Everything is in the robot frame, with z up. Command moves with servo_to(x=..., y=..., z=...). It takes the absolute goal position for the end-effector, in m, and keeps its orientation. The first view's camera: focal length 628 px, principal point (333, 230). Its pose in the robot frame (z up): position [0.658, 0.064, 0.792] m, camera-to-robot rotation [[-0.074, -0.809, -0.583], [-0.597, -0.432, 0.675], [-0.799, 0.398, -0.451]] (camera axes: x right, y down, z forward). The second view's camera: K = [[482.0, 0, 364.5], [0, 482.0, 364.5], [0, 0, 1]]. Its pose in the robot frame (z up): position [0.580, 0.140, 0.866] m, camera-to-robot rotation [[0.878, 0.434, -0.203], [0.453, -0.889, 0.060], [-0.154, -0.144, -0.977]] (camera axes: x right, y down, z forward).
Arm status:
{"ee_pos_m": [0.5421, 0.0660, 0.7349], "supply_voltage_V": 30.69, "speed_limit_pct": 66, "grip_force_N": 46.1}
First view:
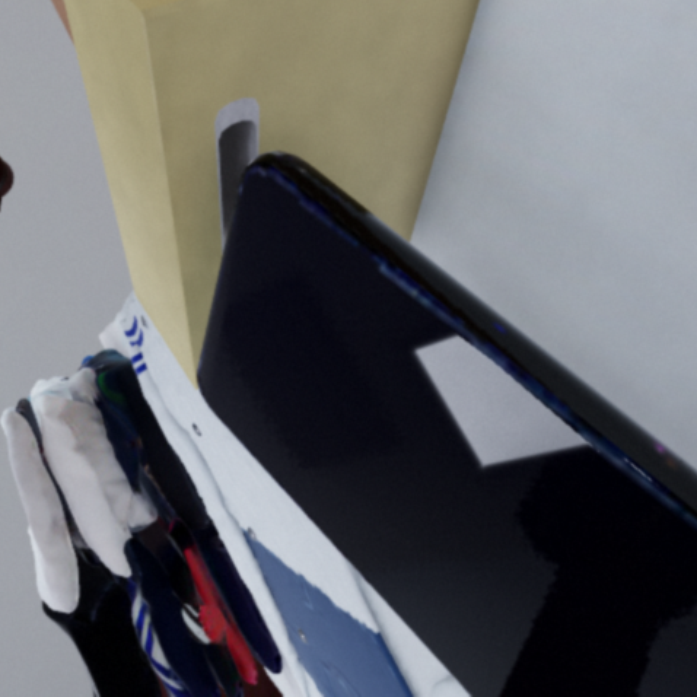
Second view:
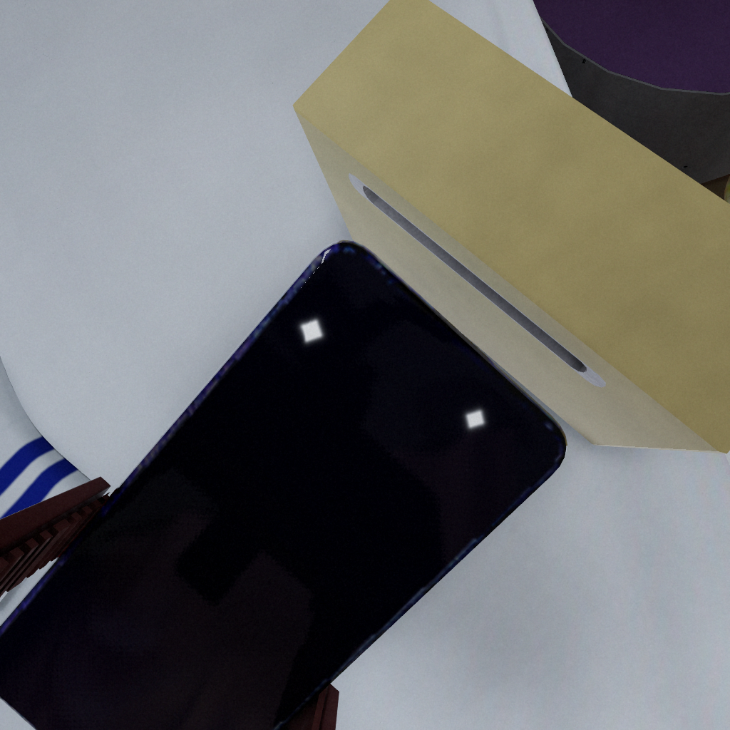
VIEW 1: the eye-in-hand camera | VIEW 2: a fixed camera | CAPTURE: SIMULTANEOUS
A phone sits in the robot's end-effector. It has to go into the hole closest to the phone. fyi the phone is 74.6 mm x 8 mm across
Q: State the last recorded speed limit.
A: 66%
